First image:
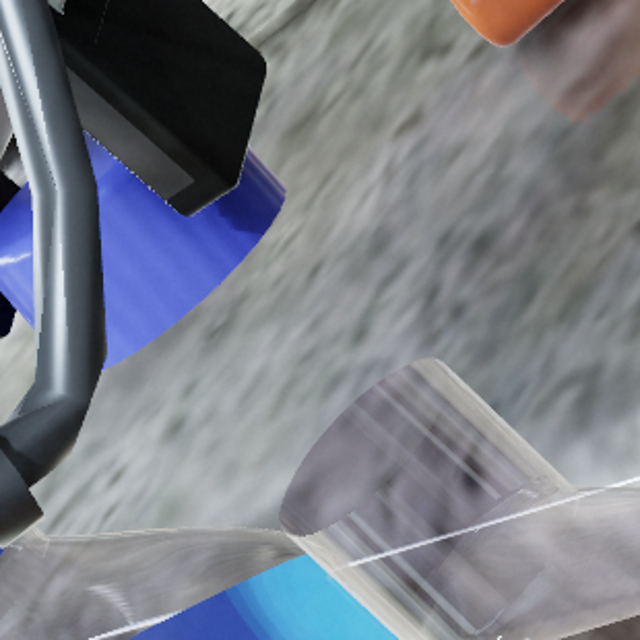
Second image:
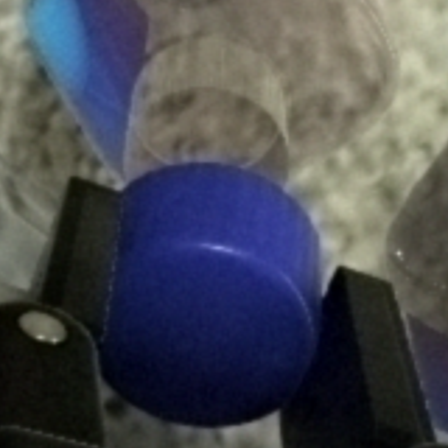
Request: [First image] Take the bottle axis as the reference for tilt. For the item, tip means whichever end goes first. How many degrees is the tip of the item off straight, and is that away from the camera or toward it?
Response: 5°, toward the camera

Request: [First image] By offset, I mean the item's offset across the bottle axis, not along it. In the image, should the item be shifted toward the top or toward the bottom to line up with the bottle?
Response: Toward the top

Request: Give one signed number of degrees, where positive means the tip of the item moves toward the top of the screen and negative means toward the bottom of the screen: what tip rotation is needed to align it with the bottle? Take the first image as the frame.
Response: 5
